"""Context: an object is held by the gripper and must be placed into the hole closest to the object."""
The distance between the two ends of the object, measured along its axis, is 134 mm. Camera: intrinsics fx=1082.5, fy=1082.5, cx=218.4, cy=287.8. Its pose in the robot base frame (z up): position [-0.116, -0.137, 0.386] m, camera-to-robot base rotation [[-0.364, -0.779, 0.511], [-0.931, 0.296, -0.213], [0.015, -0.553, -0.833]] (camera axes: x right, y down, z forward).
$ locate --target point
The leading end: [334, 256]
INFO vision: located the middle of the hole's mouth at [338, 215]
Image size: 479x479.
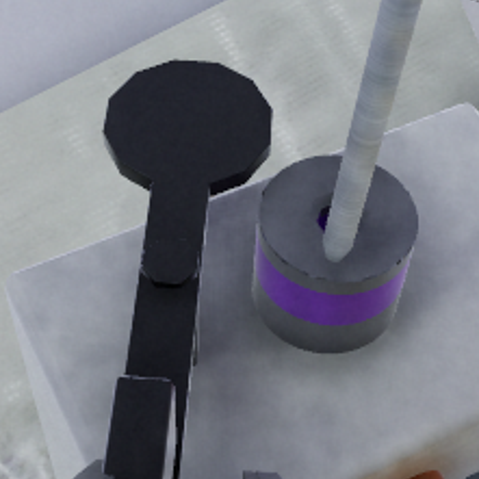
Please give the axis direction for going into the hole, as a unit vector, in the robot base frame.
[0.00, 0.00, -1.00]

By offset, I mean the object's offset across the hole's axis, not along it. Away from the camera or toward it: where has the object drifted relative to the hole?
Toward it

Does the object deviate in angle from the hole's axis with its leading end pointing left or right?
left

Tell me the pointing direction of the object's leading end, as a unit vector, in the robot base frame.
[0.03, 0.04, -1.00]

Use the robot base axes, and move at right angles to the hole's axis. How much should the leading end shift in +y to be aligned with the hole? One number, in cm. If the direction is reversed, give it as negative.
-0.47

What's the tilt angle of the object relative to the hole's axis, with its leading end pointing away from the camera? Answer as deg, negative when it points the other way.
0

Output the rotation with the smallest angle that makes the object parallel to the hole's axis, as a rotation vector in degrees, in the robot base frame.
[-2, 2, 0]

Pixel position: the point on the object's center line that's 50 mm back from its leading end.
[391, 38]

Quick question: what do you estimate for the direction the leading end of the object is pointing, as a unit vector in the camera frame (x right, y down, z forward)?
[-0.06, 0.54, 0.84]

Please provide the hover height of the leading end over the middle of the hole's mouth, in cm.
0.09 cm

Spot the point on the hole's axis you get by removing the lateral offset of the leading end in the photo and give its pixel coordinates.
[338, 212]
